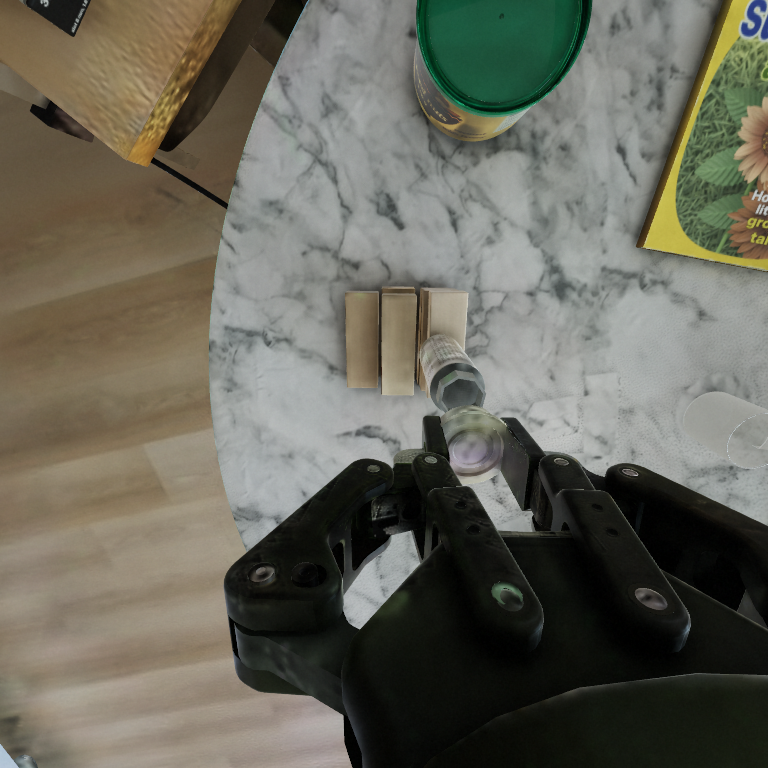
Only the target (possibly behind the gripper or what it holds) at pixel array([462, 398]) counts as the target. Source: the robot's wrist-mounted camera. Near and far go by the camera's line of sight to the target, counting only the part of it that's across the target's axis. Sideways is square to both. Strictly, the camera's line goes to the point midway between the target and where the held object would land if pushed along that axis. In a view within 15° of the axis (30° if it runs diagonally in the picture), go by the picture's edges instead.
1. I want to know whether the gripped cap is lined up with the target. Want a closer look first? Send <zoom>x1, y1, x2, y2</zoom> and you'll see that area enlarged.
<zoom>390, 340, 530, 480</zoom>
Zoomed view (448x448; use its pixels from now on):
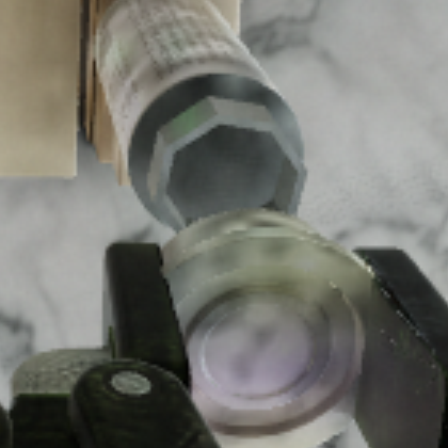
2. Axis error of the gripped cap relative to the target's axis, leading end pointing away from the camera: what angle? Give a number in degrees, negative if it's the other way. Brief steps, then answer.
If it were straight, the gripped cap would be seen about 28° from end-on
It's seen about 35° from end-on
Its rear end leans 35 - 28 = 7° away from the camera, so its leading end points towards the camera
=> -7
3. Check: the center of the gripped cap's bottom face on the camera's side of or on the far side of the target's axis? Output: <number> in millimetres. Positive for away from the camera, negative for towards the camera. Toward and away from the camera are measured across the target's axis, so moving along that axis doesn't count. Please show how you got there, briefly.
Leading end at (241, 298), target at (230, 187)
Gap along the axis ≈ 23.5 mm
Pushed straight on, it lands at (213, 231)
Its miss has a component of 33.3 px away from the camera
Scale that way ≈ 5.99 px/mm
Offset = 33.3 / 5.99 = 5.6 mm
=> +5.6
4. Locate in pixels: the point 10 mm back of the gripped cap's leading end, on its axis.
(254, 341)
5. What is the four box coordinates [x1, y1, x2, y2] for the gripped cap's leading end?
[137, 207, 346, 382]
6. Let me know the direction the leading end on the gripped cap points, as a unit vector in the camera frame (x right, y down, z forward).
[0.01, -0.45, 0.89]
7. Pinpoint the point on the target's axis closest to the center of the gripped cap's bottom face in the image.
(261, 249)
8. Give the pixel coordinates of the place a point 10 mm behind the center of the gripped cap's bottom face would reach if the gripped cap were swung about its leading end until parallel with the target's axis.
(256, 332)
